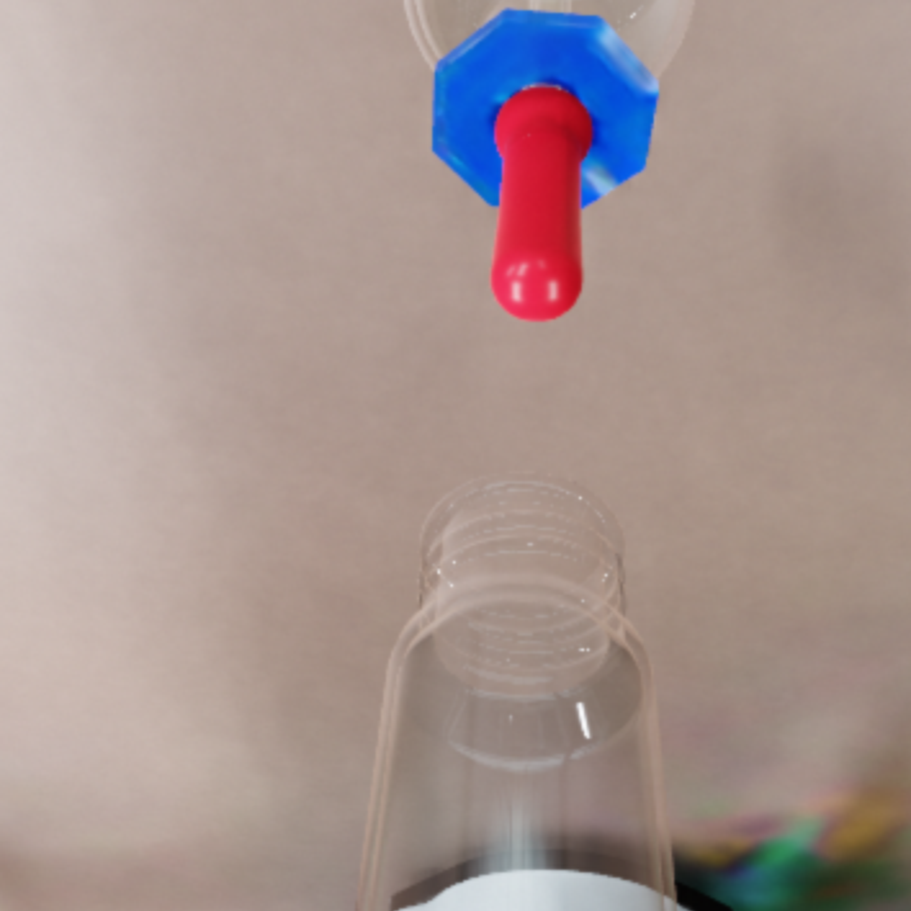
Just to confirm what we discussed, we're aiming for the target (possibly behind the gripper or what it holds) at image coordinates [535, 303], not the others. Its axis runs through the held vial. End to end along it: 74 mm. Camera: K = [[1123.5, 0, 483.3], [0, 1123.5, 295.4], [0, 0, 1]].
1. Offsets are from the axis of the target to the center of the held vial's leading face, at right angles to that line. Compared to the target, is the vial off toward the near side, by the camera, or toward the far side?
Toward the far side, 6.2 mm.
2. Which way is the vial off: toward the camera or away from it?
Away from the camera, 6.2 mm.
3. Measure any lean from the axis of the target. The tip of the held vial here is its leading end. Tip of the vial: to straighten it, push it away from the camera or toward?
Toward
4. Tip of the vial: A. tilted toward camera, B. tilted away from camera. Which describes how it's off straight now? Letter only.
B
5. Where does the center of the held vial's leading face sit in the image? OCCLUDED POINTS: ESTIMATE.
(522, 542)
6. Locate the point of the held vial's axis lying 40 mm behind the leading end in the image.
(516, 893)
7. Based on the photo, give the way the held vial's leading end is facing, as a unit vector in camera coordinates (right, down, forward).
[0.04, -0.56, 0.83]
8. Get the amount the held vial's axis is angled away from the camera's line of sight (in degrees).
47°
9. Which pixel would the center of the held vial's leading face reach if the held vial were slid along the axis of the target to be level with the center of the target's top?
(532, 337)
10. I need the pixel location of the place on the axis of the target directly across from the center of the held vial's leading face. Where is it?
(525, 508)
